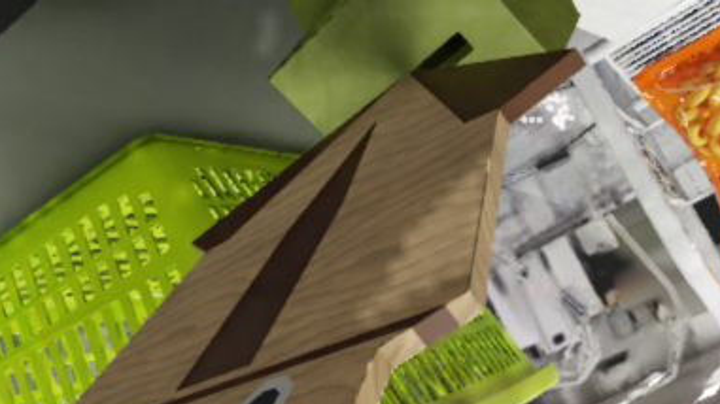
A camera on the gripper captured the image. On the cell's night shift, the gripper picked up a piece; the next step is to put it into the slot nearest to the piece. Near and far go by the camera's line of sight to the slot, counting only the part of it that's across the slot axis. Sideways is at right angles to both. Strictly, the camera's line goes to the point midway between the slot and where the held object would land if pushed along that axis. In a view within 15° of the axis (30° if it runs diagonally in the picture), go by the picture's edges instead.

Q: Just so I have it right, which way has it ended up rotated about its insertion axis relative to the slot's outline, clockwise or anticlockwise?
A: Clockwise
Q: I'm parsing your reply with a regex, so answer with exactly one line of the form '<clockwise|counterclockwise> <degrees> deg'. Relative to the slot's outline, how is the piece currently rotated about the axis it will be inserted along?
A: clockwise 10 deg
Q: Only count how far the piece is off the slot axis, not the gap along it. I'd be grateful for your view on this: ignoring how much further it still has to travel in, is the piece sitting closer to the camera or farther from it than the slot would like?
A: closer
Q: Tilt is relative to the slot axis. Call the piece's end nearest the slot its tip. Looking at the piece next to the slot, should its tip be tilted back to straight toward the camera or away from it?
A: Its tip should be tilted back away from the camera.
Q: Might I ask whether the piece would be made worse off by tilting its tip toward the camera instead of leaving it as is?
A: Yes
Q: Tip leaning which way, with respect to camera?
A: Toward the camera.
